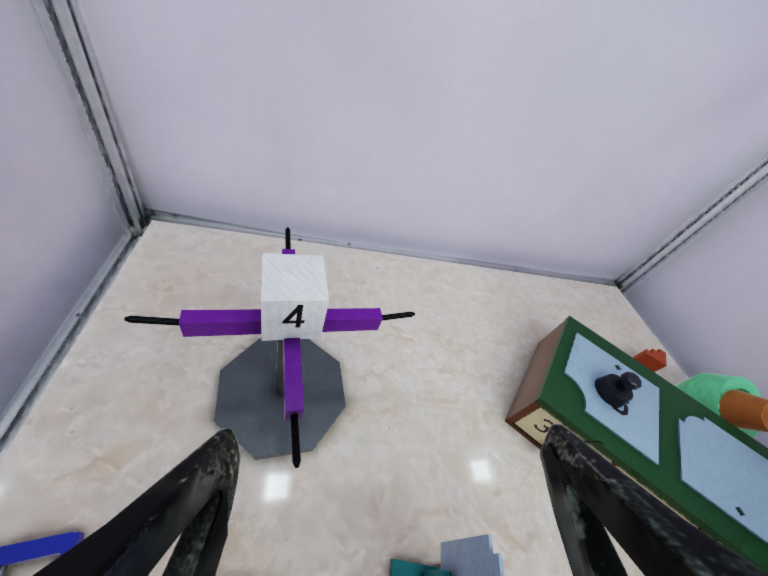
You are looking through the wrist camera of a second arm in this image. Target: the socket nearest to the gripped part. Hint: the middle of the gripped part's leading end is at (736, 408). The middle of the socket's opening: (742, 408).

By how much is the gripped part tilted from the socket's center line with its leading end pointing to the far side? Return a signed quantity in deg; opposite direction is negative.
8

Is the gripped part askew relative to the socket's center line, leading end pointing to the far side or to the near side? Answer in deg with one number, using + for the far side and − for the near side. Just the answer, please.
8

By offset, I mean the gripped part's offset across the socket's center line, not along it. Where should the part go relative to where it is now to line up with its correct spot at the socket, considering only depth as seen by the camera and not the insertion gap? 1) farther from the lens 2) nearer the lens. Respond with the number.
1

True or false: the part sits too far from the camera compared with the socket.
False

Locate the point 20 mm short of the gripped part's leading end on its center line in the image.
(750, 411)

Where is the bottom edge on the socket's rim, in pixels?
(741, 428)

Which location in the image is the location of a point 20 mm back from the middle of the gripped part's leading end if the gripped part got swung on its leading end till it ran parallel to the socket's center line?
(751, 411)

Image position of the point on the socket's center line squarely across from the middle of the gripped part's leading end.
(745, 408)

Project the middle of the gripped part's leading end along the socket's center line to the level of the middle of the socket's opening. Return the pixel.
(732, 408)
